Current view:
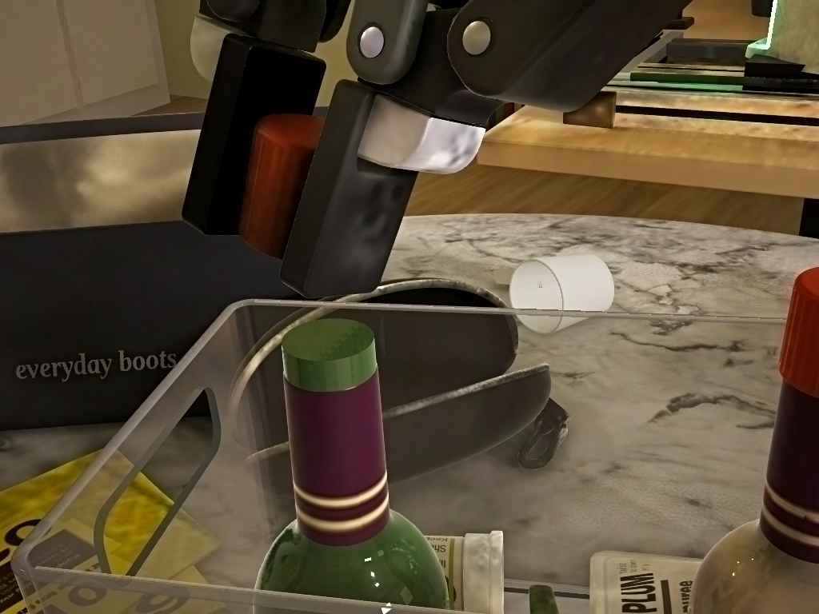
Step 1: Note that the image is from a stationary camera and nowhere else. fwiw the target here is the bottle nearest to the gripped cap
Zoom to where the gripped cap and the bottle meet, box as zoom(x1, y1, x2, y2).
zoom(110, 70, 550, 510)
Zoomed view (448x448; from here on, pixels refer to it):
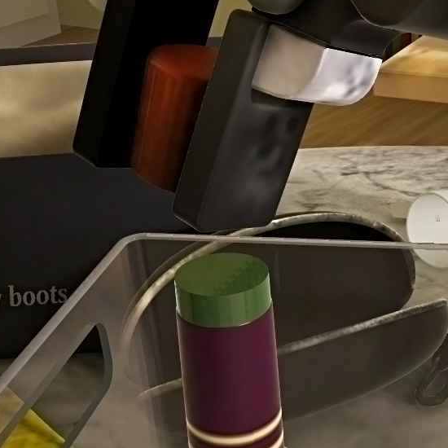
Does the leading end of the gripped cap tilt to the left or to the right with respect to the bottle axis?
left
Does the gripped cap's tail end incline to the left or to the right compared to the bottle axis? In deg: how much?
14.9° right
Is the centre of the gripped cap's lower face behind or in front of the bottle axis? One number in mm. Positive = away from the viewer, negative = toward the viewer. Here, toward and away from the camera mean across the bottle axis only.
-11.3
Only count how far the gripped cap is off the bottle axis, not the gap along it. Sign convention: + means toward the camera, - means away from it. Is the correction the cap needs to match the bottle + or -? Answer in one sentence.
The correction is -.
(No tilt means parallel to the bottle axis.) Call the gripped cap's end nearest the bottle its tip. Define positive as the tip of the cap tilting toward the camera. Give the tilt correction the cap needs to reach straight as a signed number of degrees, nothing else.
3.2
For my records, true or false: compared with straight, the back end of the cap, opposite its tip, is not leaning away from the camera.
True
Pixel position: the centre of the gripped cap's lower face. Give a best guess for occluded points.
[192, 172]
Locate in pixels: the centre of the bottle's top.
[221, 273]
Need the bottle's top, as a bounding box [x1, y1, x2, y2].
[173, 252, 268, 295]
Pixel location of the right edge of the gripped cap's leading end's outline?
[253, 181]
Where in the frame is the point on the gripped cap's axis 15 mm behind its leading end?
[206, 98]
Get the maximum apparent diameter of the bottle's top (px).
95
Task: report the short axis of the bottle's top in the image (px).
42
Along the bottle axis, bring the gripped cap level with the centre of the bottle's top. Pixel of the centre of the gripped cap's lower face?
[205, 299]
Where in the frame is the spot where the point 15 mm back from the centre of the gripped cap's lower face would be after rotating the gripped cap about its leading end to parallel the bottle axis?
[184, 96]
